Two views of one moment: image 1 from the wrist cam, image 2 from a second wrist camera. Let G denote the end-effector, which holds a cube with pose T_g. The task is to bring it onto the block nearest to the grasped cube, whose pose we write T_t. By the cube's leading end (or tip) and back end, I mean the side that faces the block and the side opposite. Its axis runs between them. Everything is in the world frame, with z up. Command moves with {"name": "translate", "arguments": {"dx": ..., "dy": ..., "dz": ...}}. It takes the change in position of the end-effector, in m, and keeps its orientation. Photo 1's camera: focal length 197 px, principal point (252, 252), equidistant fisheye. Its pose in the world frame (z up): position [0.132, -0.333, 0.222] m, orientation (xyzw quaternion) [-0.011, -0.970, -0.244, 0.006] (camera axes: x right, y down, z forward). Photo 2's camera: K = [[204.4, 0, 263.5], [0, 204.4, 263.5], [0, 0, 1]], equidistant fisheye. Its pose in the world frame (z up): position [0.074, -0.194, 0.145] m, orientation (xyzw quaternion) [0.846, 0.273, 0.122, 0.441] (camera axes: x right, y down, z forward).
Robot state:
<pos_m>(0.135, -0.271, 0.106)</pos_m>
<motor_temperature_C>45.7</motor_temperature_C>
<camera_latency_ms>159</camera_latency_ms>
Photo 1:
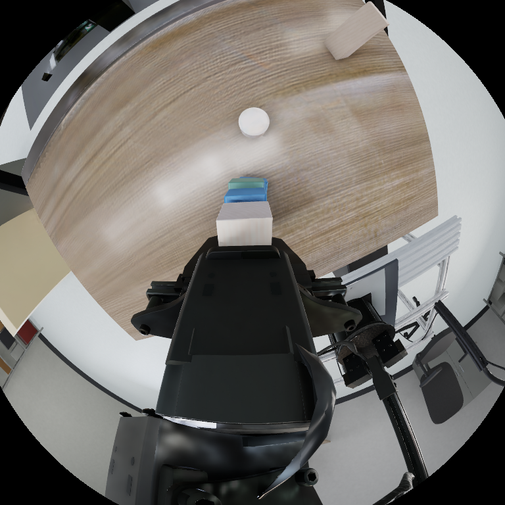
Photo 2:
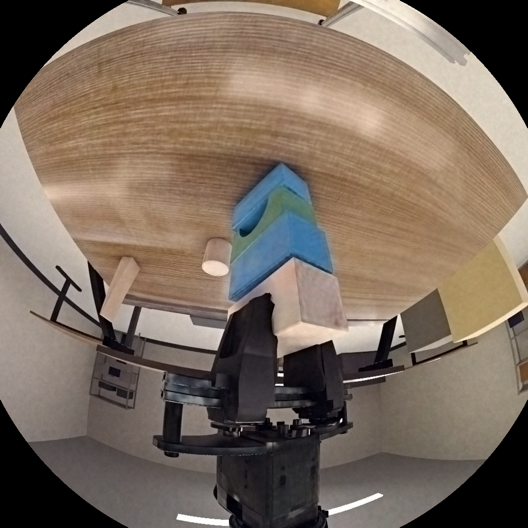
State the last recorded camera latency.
159 ms

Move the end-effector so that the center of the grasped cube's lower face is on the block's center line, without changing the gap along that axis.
{"name": "translate", "arguments": {"dx": 0.000, "dy": -0.002, "dz": 0.000}}

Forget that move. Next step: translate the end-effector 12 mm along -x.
{"name": "translate", "arguments": {"dx": -0.012, "dy": 0.000, "dz": 0.000}}
